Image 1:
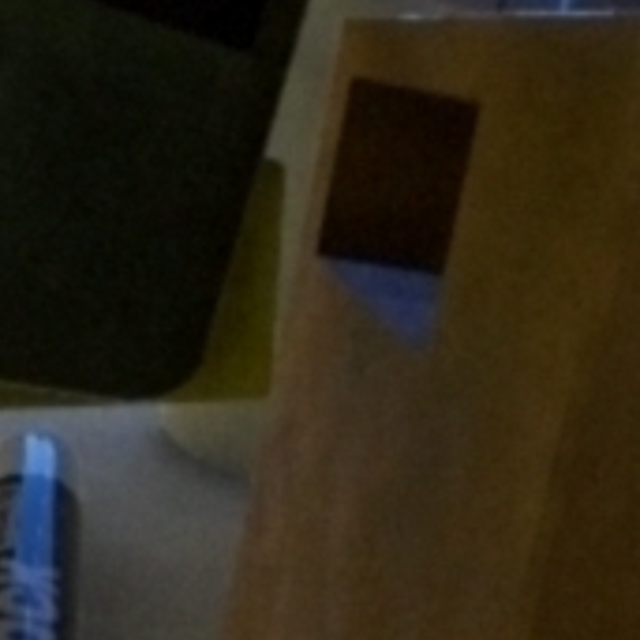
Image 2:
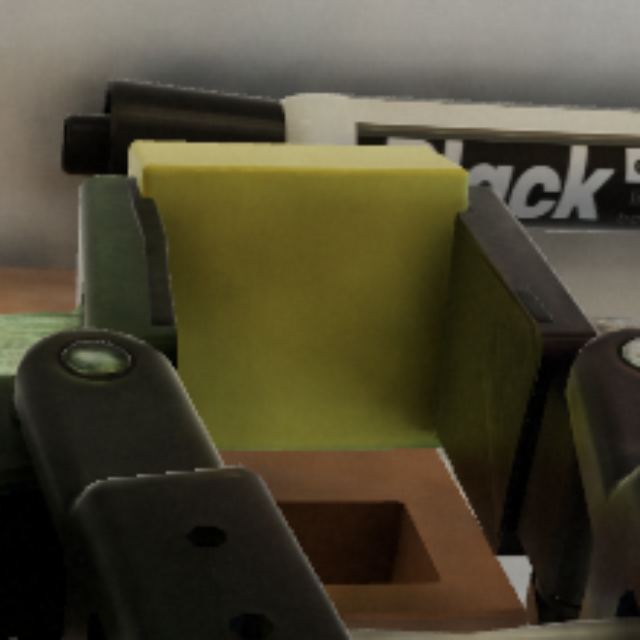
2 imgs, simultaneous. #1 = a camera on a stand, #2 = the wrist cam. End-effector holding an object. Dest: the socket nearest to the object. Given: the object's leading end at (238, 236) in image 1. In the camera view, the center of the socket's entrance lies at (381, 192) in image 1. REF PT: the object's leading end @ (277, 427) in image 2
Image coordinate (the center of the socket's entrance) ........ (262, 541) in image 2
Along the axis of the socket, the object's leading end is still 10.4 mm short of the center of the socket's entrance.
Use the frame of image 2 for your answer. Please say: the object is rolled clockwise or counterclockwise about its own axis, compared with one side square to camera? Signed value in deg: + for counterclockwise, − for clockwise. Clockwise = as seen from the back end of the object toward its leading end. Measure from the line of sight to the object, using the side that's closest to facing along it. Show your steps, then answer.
Across its leading end, its midline runs from (121, 426) to (427, 425)
Square to the camera, that would run from (121, 416) to (432, 435)
So it's rolled about 11° counterclockwise
Answer: 11
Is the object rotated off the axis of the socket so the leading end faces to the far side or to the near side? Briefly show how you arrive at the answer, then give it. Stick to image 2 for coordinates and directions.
If it were straight, the object would be seen about 65° from end-on
It's seen about 72° from end-on
Its back end leans 72 - 65 = 7° to the far side, so its leading end points to the near side
Answer: near side
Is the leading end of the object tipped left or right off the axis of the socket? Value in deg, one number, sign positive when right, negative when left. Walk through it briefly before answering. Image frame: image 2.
Leading end at (277, 427)
20 mm back along its center line: (290, 237)
If it were straight, that would be at (298, 244)
The difference has a component of 8.4 px left
At about 10.02 px/mm, that's 8.4 / 10.02 = 0.8 mm
Its back end leans asin(0.8 / 20) = 2° that way, so its leading end points right
Answer: 2
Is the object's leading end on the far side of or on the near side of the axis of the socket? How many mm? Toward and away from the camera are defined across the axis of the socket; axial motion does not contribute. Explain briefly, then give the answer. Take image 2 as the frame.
Image 2: leading end at (277, 427), socket at (262, 541)
Image 1: leading end at (238, 236), socket at (381, 192)
Let g be the gap along the axis, d the offset away from image 2's camera, and s the offset to the right in image 2
s ≈ -0.1 mm
In image 2 it looks 11.8 mm out along the axis: 0.88 g + 0.48 d = 11.8
In image 1 it looks 5.4 mm across the axis (down is positive): 0.95 d - 0.3 s = 5.4
Solving: g = 10.3 mm, d = 5.7 mm
Answer: far side, 5.7 mm
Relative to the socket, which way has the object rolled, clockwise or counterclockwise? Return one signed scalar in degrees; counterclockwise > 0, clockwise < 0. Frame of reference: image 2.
0
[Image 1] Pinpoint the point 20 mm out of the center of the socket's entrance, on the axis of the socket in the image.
(121, 143)
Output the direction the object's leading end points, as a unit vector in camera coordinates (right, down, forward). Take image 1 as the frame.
[0.90, 0.02, 0.44]
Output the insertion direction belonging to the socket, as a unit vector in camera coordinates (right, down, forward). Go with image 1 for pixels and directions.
[0.89, 0.15, 0.44]
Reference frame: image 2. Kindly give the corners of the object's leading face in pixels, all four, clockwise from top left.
(115, 402), (409, 403), (447, 450), (127, 451)
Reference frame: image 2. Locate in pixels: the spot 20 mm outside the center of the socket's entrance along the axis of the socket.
(285, 362)
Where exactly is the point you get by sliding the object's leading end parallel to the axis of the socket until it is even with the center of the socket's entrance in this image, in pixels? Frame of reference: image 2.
(265, 515)
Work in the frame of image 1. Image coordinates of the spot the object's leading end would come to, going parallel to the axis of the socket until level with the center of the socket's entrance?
(364, 255)
